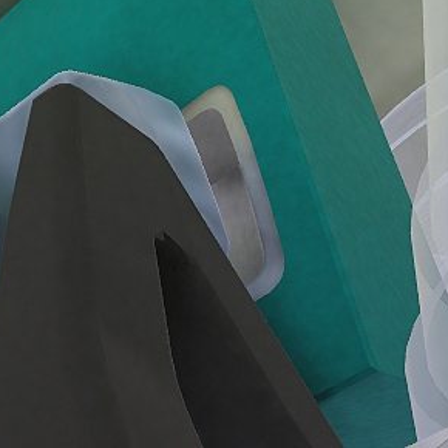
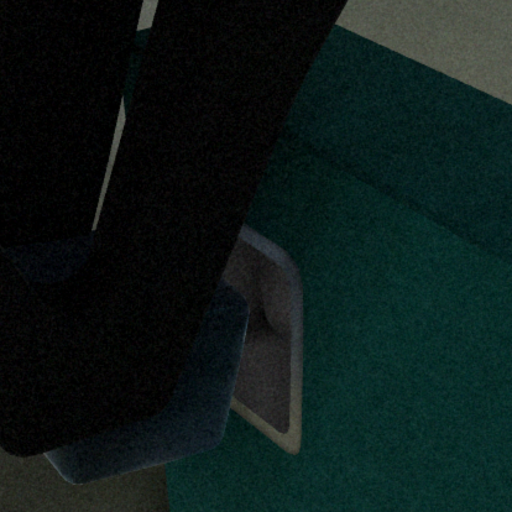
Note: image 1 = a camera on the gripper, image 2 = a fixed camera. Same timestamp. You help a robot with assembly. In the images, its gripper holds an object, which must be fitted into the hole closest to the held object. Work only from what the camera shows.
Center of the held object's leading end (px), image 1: [145, 217]
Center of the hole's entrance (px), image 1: [168, 232]
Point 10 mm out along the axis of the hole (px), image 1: [98, 206]
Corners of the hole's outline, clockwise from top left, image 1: [82, 201], [219, 98], [271, 270], [116, 367]
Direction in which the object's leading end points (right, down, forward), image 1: [0.65, 0.17, 0.74]
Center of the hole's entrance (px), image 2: [229, 317]
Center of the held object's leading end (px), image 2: [198, 331]
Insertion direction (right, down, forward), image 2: [0.76, -0.37, 0.54]
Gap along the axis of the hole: 3.5 mm
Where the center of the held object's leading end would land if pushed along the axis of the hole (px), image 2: [227, 319]
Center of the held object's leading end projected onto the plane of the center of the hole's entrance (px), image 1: [169, 226]
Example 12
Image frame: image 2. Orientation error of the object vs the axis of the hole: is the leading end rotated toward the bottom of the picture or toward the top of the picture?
Down
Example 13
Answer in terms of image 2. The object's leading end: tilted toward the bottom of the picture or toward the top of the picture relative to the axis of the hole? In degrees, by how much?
8° down
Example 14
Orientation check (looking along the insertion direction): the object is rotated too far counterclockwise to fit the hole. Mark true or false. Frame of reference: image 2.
False
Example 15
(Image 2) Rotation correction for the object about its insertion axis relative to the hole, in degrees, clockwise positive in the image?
-3
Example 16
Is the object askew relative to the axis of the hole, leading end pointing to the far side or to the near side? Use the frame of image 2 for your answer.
Far side
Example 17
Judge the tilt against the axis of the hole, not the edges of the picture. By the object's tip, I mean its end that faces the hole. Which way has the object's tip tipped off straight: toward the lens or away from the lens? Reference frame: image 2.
Away from the lens, by 4°.
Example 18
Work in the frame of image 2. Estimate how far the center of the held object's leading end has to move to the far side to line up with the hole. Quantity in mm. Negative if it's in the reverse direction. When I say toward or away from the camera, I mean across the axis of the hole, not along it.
-0.6
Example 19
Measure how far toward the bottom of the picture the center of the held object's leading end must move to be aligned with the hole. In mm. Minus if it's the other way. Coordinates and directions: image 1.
0.6
